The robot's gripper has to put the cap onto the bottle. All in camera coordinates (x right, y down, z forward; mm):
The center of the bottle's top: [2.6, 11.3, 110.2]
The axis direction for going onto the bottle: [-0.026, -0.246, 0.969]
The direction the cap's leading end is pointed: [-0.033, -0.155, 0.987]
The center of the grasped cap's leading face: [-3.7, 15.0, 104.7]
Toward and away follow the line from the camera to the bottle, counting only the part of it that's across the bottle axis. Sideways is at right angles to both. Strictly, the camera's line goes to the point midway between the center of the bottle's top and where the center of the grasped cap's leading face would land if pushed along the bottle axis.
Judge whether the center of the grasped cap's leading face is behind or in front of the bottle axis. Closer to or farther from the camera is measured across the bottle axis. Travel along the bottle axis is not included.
behind
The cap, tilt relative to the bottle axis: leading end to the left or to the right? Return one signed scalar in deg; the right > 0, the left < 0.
-0.7
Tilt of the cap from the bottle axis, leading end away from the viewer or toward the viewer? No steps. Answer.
away
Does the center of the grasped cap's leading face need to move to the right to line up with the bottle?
yes
